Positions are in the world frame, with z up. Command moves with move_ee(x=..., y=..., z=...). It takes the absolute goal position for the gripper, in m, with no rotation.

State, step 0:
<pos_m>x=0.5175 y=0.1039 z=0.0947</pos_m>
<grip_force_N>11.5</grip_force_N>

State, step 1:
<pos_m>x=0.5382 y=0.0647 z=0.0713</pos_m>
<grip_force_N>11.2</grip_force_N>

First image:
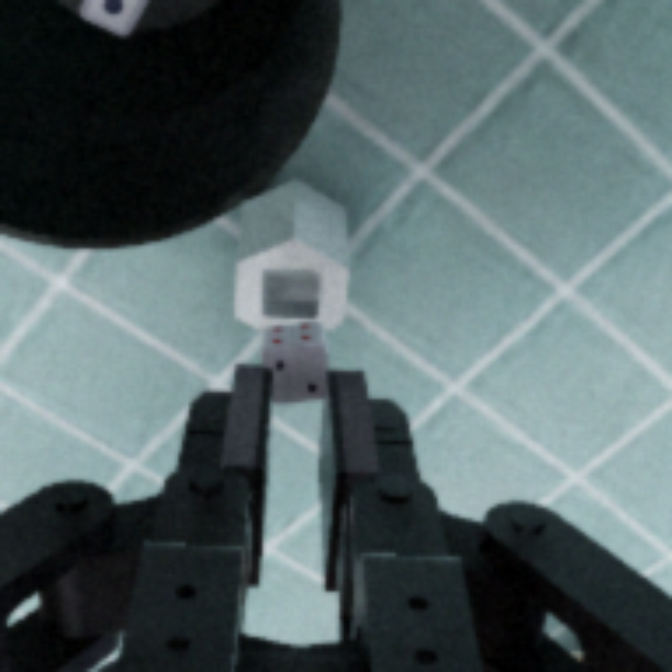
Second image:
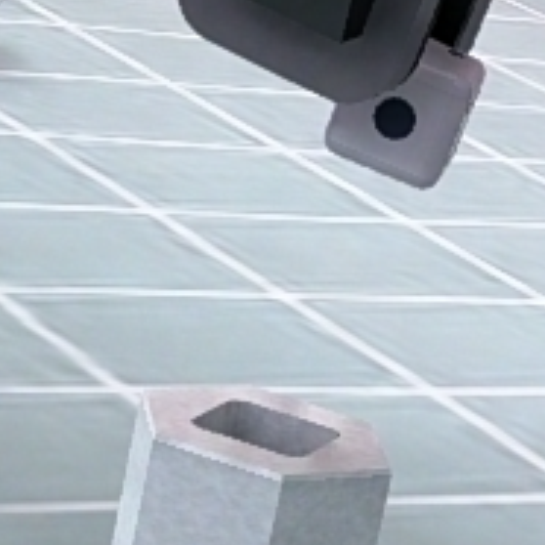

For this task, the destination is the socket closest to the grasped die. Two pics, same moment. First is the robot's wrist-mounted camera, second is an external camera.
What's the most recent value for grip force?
11.2 N
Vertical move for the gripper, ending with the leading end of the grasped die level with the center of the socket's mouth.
move_ee(x=0.5382, y=0.0647, z=0.0427)
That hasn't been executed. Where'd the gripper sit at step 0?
x=0.5175 y=0.1039 z=0.0947
